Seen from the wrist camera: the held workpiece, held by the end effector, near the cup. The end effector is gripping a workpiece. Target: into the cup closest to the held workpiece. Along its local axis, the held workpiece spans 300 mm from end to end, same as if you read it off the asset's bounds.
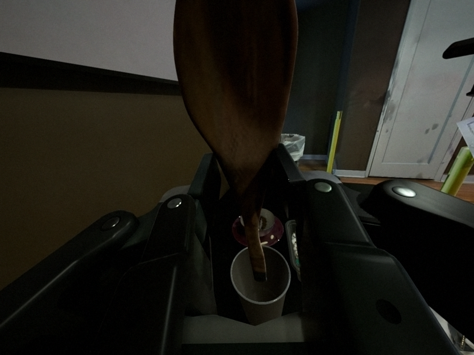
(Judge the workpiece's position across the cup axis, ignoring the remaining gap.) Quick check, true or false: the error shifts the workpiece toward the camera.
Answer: True
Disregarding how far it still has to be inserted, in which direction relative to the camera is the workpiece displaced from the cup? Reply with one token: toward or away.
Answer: toward
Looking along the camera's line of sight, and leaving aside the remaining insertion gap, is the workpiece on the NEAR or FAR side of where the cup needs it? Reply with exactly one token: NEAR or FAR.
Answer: NEAR
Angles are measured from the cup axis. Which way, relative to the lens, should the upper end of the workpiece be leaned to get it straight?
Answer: Away from the lens
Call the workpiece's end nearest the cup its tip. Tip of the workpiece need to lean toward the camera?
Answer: Yes
